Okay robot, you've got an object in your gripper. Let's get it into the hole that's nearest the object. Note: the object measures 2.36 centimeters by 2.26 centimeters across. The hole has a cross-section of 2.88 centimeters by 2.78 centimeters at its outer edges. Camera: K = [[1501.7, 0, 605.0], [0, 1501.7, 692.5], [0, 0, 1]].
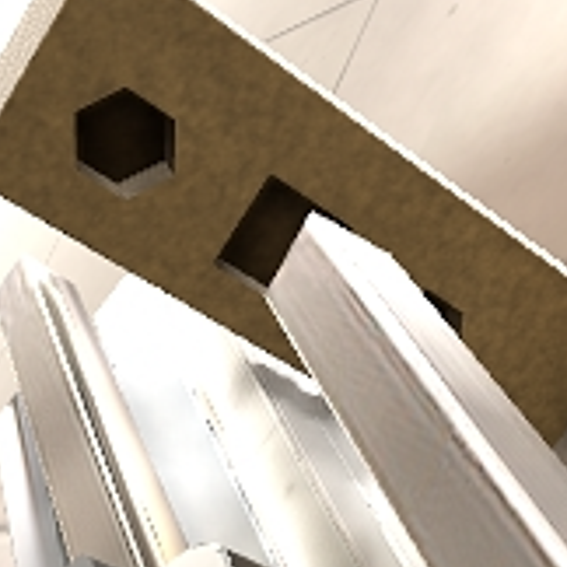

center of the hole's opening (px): (284, 246)
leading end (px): (328, 276)
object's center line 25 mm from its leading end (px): (354, 313)
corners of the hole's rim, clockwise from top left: (270, 172), (355, 230), (297, 316), (212, 264)
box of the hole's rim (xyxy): [212, 172, 355, 316]
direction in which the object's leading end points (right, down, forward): [-0.37, -0.54, 0.76]
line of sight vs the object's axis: 23°
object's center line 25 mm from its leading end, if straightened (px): (356, 313)
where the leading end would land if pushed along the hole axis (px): (276, 209)
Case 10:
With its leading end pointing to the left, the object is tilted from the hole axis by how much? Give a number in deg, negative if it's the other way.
-1
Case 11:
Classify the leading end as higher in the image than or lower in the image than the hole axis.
higher
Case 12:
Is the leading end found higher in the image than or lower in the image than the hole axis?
higher
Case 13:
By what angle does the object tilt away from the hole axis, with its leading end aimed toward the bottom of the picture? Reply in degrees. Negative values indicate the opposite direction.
0
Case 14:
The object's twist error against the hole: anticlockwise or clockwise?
The twist error is anticlockwise.
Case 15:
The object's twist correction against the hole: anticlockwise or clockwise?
The twist correction is clockwise.
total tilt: 1°
